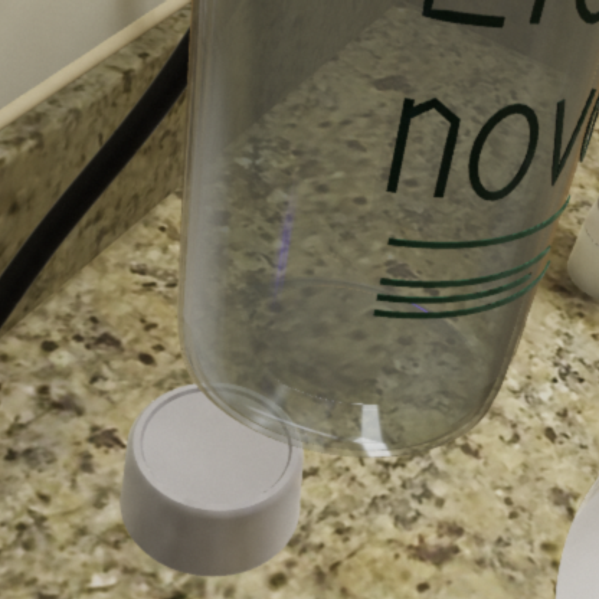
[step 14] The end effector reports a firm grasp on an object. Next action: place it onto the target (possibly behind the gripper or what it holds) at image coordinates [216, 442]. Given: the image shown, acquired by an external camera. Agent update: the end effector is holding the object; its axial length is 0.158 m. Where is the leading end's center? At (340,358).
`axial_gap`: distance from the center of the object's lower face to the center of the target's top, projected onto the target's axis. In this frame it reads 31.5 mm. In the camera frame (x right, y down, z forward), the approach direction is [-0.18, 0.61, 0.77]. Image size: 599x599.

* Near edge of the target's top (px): (203,512)
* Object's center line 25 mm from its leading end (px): (364,230)
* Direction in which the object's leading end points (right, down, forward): [-0.18, 0.74, 0.64]
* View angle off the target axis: 38.7°
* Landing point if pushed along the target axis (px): (316,468)
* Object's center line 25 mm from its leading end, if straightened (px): (364,247)
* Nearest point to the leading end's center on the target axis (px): (227,328)
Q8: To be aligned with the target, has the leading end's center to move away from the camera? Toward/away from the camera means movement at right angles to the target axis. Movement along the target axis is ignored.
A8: Yes
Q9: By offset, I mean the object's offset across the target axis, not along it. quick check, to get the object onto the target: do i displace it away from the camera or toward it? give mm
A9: away from the camera, 2.6 mm
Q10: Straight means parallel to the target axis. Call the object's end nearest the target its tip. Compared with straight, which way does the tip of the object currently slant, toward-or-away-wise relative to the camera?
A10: Toward the camera
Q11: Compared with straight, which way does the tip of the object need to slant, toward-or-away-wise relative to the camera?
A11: Away from the camera
